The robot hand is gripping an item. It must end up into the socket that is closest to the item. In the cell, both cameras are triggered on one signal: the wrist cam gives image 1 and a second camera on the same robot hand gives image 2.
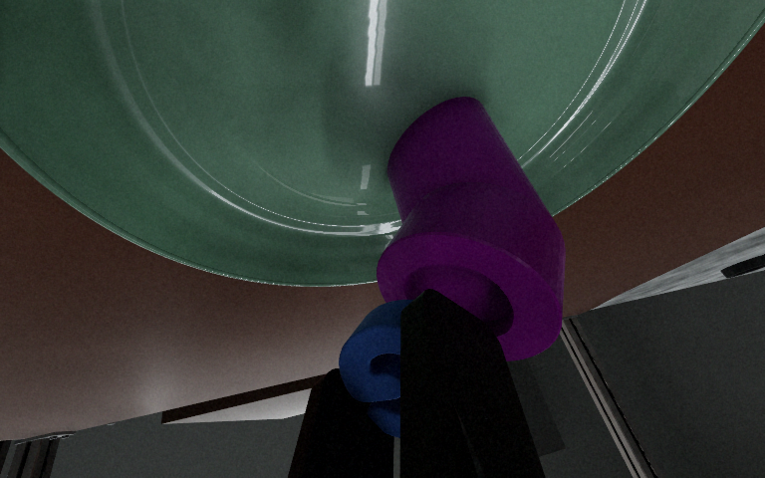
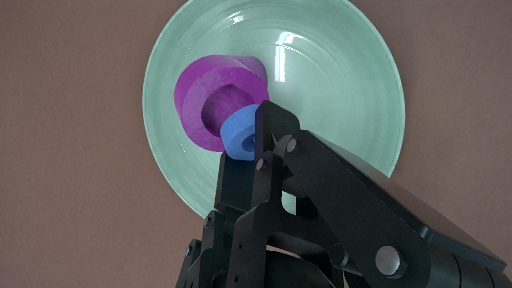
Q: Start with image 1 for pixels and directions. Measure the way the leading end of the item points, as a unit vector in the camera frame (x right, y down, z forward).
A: [0.36, -0.29, 0.89]
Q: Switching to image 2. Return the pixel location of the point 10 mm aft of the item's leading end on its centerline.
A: (253, 140)
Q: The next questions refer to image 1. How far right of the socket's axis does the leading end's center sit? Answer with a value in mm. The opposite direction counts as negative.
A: -5
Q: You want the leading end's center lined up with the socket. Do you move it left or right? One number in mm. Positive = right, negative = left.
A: 5
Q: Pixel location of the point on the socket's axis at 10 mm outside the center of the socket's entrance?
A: (446, 333)
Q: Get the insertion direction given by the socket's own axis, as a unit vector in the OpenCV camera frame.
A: [0.44, -0.61, 0.66]
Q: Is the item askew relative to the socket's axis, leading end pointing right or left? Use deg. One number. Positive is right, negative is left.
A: -2
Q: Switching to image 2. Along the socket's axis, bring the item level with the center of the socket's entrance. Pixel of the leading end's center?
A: (236, 111)
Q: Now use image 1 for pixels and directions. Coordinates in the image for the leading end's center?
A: (416, 353)
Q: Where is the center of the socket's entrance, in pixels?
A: (456, 305)
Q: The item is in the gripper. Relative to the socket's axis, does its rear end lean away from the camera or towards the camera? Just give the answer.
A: Towards
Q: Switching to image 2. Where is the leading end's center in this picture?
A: (247, 125)
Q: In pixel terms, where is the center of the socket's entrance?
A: (228, 112)
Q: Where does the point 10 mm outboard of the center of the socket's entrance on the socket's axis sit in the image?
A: (233, 119)
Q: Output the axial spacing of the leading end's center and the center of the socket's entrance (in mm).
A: 20 mm
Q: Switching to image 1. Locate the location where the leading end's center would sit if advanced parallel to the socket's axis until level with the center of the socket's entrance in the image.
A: (440, 298)
